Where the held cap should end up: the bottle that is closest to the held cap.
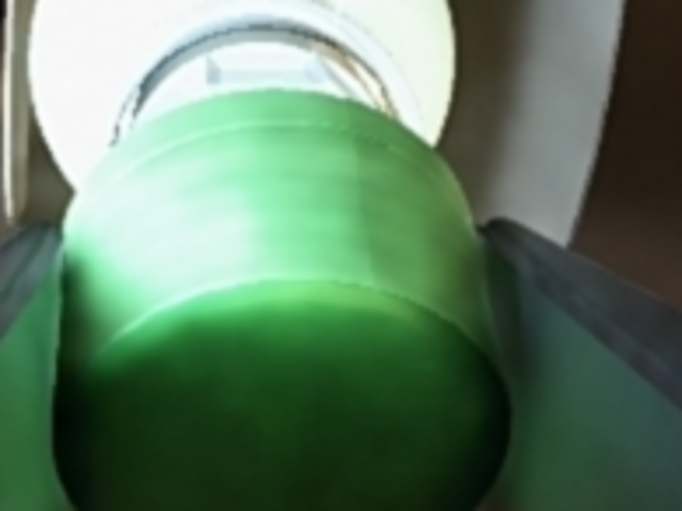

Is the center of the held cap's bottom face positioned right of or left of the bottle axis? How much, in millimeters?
left, 0.3 mm

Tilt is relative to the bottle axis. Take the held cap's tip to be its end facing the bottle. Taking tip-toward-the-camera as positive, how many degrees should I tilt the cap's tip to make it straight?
-22 degrees

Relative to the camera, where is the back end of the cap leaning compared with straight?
Away from the camera

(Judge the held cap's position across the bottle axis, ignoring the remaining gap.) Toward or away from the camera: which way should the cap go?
Toward the camera
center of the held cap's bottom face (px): (267, 262)
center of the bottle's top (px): (267, 228)
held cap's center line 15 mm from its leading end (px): (283, 439)
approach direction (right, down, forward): [-0.07, -0.36, 0.93]
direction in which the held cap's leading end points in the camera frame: [-0.08, -0.68, 0.73]
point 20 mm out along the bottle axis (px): (284, 338)
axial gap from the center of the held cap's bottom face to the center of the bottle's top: 4.8 mm
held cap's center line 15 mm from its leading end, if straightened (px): (280, 350)
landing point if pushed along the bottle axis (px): (264, 240)
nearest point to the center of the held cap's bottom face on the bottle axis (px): (271, 250)
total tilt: 22°
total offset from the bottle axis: 0.8 mm
